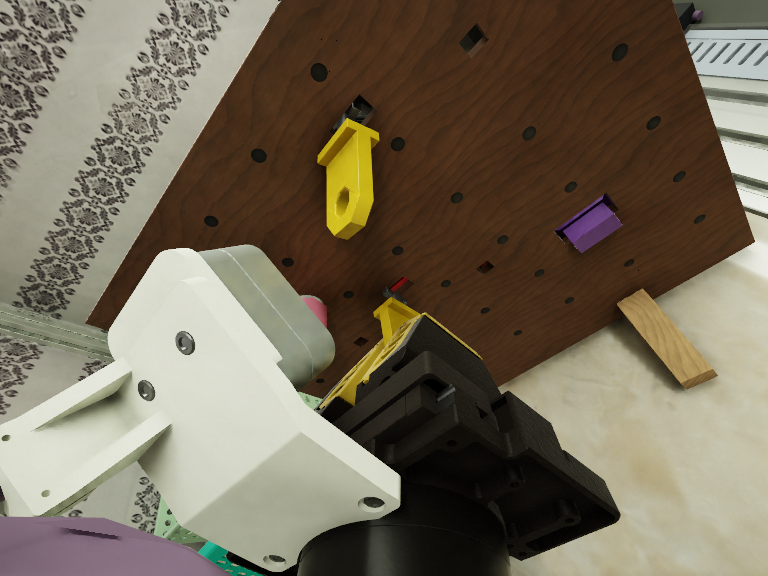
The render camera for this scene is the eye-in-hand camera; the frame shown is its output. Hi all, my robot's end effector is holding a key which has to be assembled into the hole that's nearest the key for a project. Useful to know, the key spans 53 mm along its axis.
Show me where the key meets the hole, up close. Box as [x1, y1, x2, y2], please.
[350, 240, 450, 340]
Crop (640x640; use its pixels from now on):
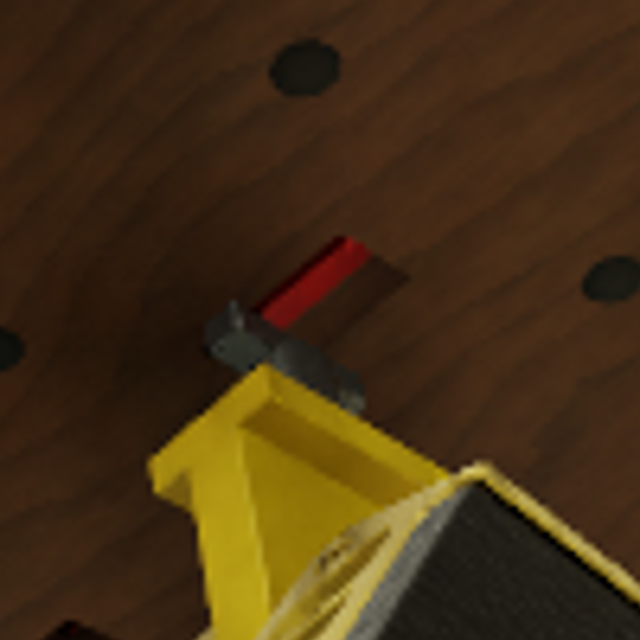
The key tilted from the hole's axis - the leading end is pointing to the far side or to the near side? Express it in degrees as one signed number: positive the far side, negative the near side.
3
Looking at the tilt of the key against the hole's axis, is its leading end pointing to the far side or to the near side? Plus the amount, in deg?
3° to the far side
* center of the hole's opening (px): (305, 314)
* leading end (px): (283, 350)
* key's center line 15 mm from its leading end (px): (309, 472)
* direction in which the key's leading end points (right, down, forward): [-0.12, -0.67, 0.74]
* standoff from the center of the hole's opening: 4.0 mm
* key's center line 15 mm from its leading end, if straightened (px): (310, 477)
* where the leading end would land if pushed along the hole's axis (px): (276, 318)
